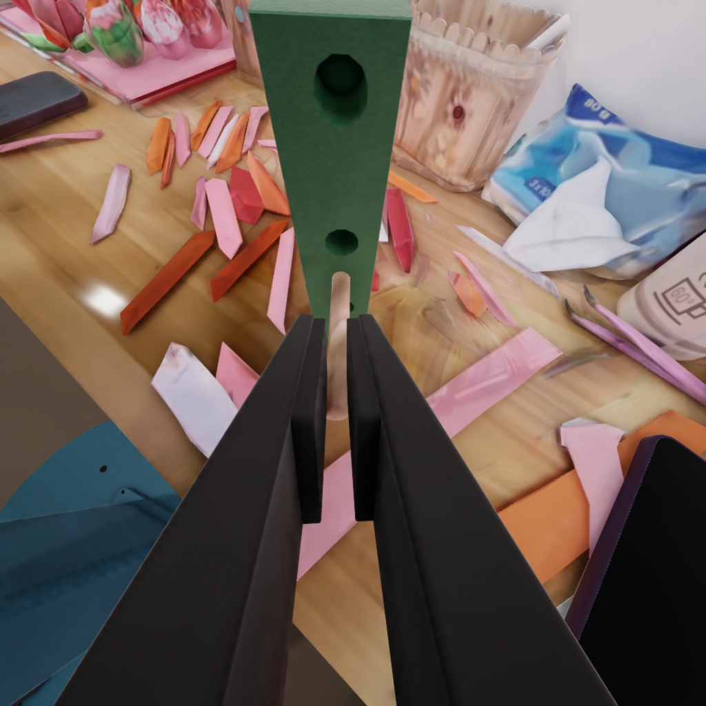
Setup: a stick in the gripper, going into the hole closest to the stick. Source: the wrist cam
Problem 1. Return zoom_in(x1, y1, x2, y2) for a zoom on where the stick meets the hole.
zoom_in(240, 190, 390, 340)
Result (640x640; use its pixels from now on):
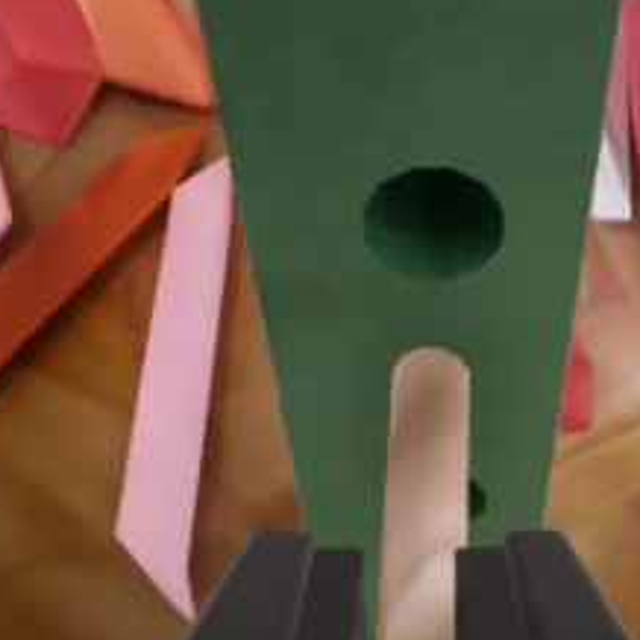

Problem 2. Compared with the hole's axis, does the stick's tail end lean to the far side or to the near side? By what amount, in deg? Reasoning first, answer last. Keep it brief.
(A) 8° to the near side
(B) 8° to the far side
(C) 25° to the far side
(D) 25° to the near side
Leading end at [431, 372]
20 mm back along its center line: [425, 546]
If it were straight, that would be at [430, 566]
The difference has a component of 18.3 px to the near side
At about 6.35 px/mm, that's 18.3 / 6.35 = 2.9 mm
Its tail end leans asin(2.9 / 20) = 8° that way, so its leading end points to the far side
Answer: A

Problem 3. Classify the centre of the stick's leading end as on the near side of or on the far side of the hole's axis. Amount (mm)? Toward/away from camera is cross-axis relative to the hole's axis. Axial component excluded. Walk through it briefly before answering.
Leading end at [431, 372], hole at [433, 227]
Gap along the axis ≈ 11.7 mm
Pushed straight in, it lands at [432, 273]
Its miss has a component of 45.9 px to the far side
Scale that way ≈ 8.36 px/mm
Offset = 45.9 / 8.36 = 5.5 mm
Answer: far side, 5.5 mm

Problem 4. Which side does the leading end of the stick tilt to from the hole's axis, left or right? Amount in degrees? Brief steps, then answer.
Leading end at [431, 372]
20 mm back along its center line: [425, 546]
If it were straight, that would be at [430, 566]
The difference has a component of 5.4 px left
At about 12.25 px/mm, that's 5.4 / 12.25 = 0.4 mm
Its tail end leans asin(0.4 / 20) = 1° that way, so its leading end points right
Answer: right, 1°
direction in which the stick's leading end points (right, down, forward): [0.00, -0.85, 0.53]
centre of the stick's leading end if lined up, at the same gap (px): [433, 329]
